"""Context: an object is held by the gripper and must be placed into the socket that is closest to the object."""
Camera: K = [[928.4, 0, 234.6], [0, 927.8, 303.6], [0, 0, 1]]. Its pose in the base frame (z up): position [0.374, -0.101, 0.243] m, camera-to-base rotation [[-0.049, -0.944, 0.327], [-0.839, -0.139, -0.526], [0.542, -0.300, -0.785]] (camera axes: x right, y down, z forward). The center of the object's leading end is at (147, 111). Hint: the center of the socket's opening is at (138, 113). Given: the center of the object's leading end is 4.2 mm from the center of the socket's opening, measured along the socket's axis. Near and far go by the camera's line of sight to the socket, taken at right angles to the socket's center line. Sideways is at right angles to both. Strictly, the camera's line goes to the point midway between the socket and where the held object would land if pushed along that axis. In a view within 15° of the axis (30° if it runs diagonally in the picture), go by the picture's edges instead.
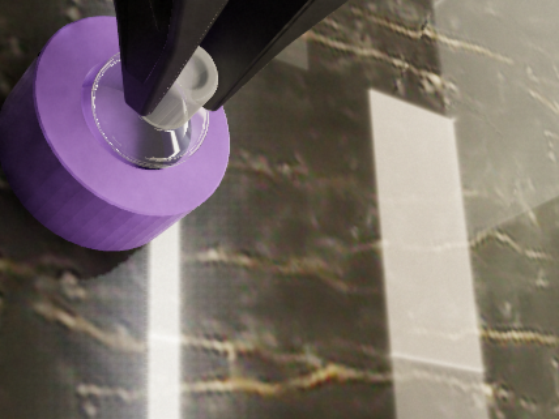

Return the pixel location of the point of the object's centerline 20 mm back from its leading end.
(174, 85)
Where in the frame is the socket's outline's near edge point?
(103, 147)
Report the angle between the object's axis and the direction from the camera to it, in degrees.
32
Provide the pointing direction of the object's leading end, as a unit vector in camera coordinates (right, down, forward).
[-0.47, 0.20, 0.86]
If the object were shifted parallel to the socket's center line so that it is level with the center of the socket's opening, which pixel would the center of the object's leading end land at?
(141, 117)
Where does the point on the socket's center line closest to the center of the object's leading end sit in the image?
(144, 106)
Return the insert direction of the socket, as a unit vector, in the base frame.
[0.00, 0.00, -1.00]
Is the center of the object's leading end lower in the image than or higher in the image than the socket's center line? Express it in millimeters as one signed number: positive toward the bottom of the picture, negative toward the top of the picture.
1.7
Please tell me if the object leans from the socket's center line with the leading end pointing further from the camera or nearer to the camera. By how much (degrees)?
9° further
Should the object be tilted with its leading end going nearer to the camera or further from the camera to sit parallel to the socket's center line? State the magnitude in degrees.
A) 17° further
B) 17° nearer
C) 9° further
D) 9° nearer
D
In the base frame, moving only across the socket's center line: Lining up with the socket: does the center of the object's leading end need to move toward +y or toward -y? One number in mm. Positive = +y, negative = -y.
1.1
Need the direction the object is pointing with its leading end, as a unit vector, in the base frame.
[0.12, -0.09, -0.99]
